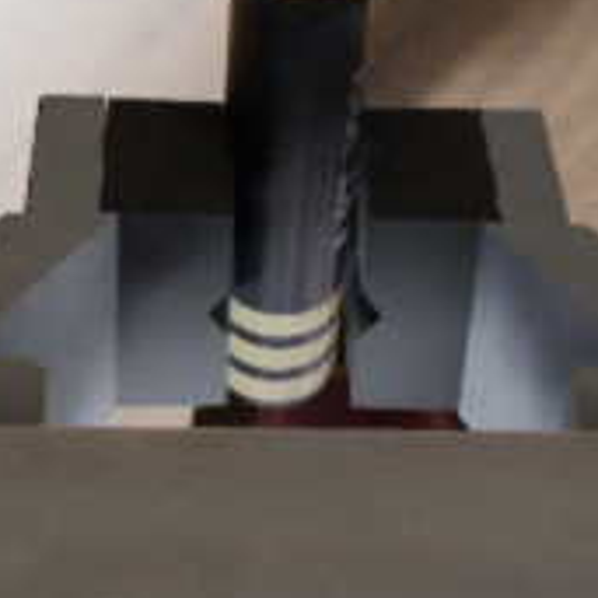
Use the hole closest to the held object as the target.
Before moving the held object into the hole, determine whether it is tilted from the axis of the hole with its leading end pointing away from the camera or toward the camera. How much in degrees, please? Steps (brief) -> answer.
If it were straight, the held object would be seen about 49° from end-on
It's seen about 39° from end-on
Its back end leans 49 - 39 = 10° toward the camera, so its leading end points away from the camera
Final answer: 10° away

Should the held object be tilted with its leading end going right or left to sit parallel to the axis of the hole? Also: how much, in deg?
2° left

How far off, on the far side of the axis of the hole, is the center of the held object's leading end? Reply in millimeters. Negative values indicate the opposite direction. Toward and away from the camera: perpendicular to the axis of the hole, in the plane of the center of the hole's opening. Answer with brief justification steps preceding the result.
Leading end at x=271, y=368, hole at x=357, y=434
Gap along the axis ≈ 10.1 mm
Pushed straight in, it lands at x=258, y=456
Its miss has a component of 37.1 px toward the camera
Scale that way ≈ 7.85 px/mm
Offset = 37.1 / 7.85 = 4.7 mm
Final answer: -4.7

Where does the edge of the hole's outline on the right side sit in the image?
x=439, y=447

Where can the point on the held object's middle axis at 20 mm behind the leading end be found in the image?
x=285, y=205

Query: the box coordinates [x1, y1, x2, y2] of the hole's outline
[273, 378, 439, 494]

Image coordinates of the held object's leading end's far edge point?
x=280, y=322

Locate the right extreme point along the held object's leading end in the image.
x=332, y=376

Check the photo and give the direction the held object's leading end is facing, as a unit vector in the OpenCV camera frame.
[-0.11, 0.71, 0.69]

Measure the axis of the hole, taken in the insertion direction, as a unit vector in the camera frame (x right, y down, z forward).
[-0.16, 0.82, 0.55]

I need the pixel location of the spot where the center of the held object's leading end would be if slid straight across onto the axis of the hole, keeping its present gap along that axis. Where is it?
x=372, y=347
